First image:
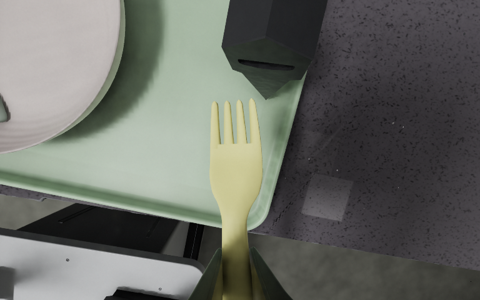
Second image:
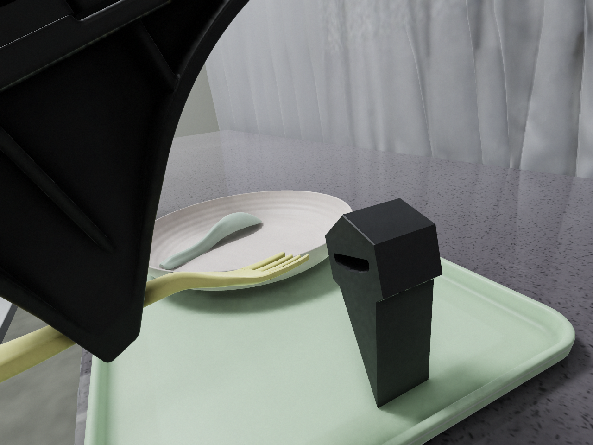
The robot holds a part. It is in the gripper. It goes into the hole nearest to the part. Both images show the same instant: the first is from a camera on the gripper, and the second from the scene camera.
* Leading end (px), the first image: (233, 100)
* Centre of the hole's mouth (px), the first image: (265, 65)
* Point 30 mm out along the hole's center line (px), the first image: (253, 123)
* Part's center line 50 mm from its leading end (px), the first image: (237, 199)
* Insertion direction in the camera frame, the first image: [0.20, -0.97, -0.10]
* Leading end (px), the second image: (296, 255)
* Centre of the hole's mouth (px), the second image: (351, 264)
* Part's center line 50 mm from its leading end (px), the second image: (199, 303)
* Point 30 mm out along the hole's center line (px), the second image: (293, 284)
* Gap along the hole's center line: 21.5 mm
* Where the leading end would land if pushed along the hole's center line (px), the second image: (335, 243)
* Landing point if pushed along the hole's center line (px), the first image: (242, 54)

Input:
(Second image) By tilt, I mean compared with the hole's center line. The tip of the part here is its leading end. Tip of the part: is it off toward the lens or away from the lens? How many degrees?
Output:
Away from the lens, 12°

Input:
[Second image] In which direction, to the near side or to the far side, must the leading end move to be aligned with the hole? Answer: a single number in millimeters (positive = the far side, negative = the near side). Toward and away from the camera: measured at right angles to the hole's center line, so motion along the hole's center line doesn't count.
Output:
-7.8

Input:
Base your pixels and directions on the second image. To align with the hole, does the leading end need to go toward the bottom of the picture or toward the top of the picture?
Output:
Down

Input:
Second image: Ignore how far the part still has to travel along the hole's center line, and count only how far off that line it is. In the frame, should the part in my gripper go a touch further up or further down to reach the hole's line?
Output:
down

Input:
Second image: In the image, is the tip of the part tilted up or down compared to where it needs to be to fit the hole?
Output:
up

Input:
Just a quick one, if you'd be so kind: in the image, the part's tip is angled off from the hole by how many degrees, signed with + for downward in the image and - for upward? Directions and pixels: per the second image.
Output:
-7°

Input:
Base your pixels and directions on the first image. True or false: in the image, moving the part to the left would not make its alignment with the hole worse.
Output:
False

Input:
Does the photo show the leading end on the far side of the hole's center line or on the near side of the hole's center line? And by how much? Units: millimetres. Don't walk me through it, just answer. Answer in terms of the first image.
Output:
Near side, 6.8 mm
